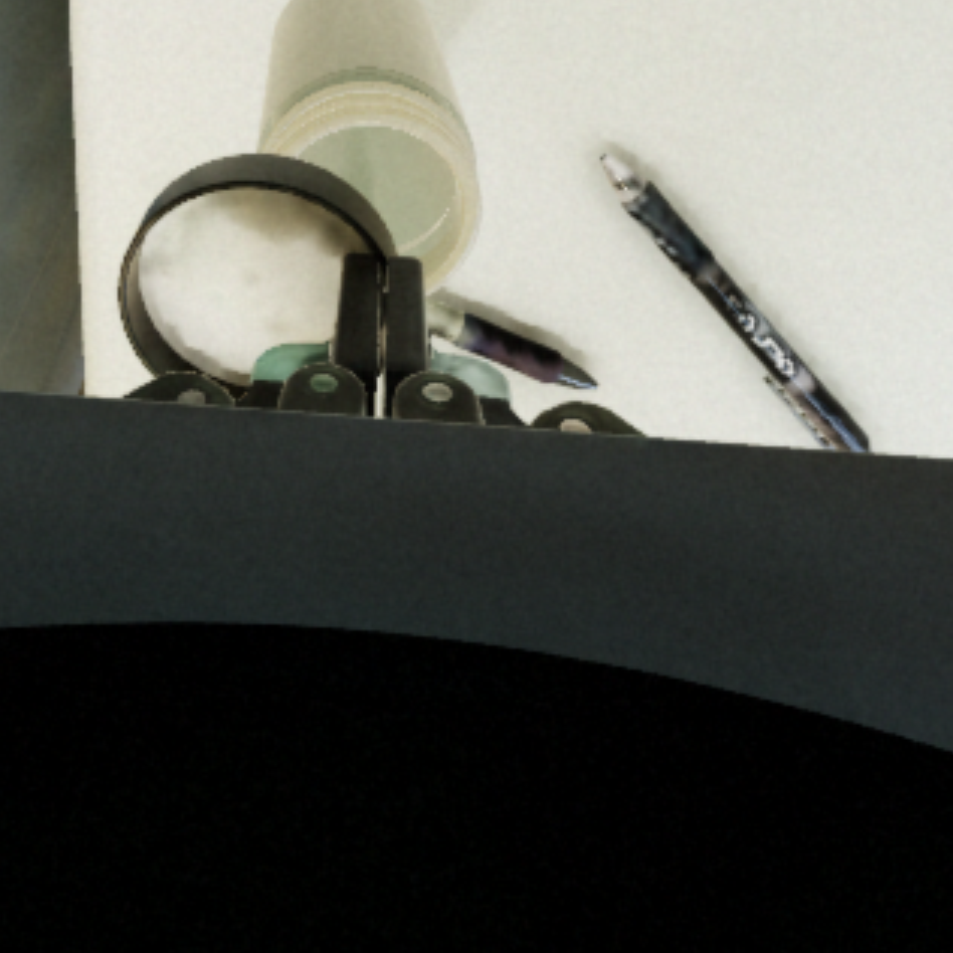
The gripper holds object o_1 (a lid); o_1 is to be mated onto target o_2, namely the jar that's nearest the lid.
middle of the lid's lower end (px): (265, 272)
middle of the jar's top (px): (369, 215)
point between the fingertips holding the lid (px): (383, 301)
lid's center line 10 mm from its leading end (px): (259, 299)
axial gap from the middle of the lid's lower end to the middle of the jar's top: 8 mm
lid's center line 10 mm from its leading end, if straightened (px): (263, 300)
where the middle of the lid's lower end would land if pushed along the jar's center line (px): (267, 253)

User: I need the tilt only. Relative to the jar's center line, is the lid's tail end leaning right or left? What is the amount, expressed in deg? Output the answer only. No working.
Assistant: left, 5°

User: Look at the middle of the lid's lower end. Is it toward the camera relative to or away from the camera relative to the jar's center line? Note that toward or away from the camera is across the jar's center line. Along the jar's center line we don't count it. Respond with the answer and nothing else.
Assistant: away

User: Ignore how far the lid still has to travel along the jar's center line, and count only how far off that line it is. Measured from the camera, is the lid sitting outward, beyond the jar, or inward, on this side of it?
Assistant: Outward

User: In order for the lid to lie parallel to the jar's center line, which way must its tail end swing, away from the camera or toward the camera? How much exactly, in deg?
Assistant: 0°
